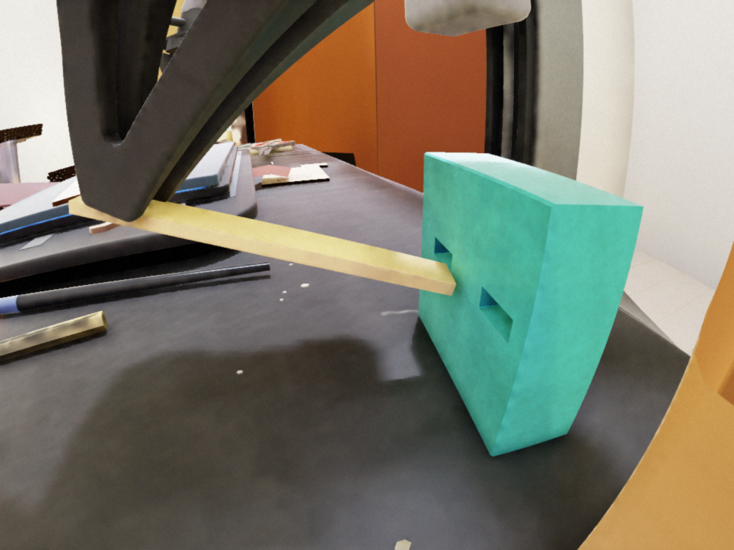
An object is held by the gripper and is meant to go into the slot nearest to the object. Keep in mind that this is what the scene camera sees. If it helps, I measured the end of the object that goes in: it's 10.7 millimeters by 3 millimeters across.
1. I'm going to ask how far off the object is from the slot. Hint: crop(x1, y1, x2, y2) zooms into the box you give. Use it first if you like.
crop(270, 150, 500, 380)
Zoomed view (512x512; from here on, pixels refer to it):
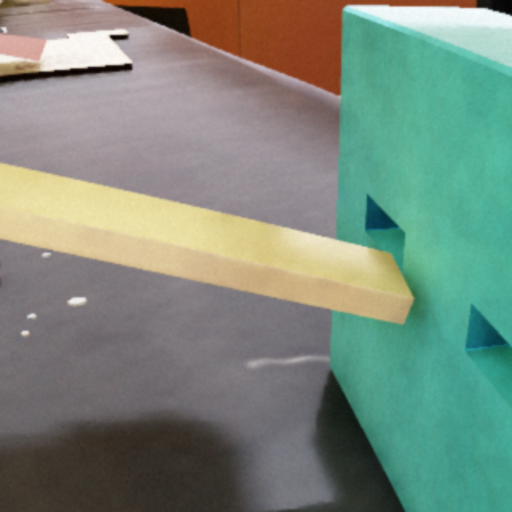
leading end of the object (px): (399,287)
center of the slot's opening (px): (383,232)
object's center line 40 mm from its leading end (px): (5,198)
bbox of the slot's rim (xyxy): [364, 193, 405, 274]
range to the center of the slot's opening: 8.8 cm

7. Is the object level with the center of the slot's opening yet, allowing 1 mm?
yes
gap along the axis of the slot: 0.9 mm
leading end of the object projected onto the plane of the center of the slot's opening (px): (408,287)
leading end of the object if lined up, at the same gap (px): (375,232)

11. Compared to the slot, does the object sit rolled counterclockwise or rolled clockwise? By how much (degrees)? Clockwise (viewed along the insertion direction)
clockwise, 2 deg

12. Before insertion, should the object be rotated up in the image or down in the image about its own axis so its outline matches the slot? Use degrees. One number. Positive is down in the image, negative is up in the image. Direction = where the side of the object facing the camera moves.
-2

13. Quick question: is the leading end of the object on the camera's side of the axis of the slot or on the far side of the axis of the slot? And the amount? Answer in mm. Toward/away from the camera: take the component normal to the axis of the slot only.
camera's side, 6.1 mm

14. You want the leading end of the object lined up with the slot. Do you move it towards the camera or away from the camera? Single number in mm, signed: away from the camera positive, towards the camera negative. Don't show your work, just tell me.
6.1

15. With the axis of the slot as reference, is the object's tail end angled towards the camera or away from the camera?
towards
